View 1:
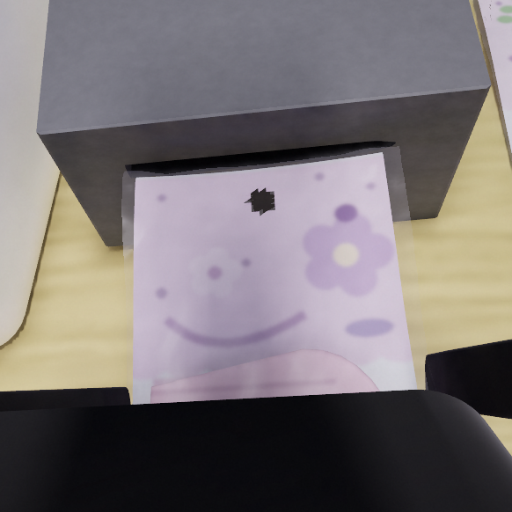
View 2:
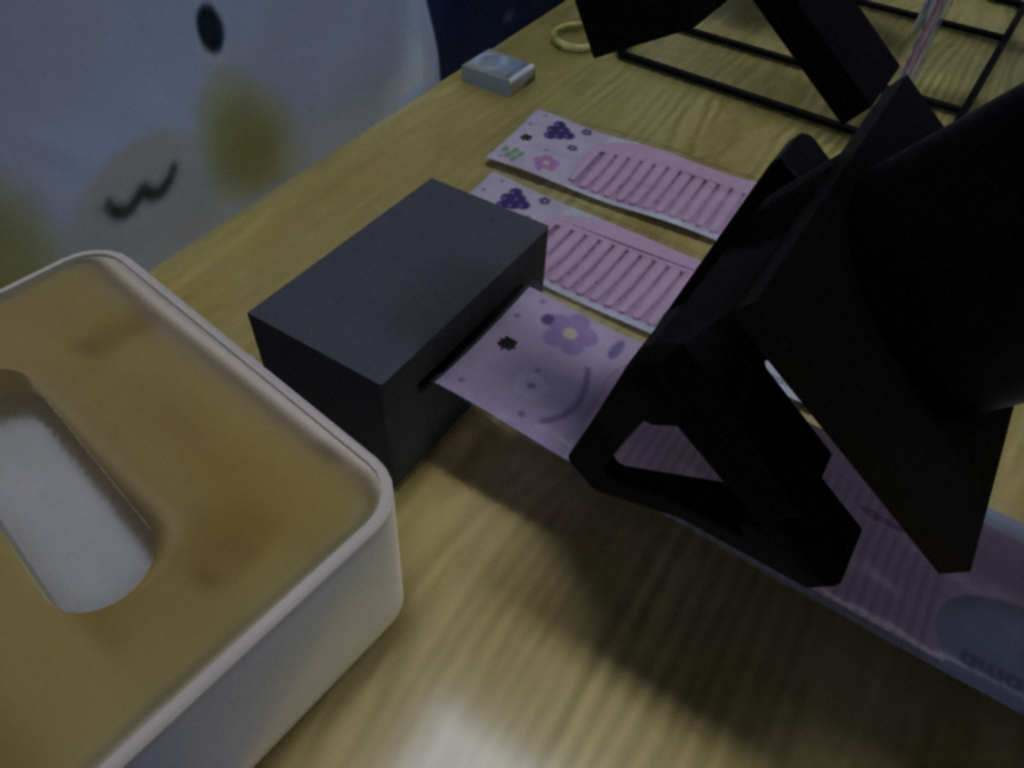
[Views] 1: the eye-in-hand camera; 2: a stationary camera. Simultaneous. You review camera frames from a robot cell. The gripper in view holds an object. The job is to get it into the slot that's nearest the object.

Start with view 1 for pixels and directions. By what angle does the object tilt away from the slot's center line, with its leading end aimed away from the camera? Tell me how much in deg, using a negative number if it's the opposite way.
-1
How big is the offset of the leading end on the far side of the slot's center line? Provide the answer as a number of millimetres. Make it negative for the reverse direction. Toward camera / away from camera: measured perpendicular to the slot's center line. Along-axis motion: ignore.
-4.8
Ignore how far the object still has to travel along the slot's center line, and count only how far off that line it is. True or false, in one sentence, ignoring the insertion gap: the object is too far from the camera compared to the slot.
False, it is not too far from the camera.
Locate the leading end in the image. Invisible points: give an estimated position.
(259, 160)
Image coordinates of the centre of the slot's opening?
(258, 159)
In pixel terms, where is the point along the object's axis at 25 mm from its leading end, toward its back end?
(266, 255)
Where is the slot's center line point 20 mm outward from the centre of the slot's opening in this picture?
(263, 230)
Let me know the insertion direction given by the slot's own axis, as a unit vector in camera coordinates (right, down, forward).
[-0.04, -0.92, 0.39]
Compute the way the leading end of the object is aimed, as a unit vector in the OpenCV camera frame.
[-0.05, -0.93, 0.37]
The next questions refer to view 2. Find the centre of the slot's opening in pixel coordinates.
(473, 334)
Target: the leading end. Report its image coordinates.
(482, 328)
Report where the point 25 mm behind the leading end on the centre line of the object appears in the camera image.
(543, 358)
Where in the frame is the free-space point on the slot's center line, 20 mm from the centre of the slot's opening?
(521, 357)
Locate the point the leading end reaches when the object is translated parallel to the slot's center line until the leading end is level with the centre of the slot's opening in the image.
(474, 324)
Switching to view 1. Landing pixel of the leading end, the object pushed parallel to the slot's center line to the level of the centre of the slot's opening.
(258, 147)
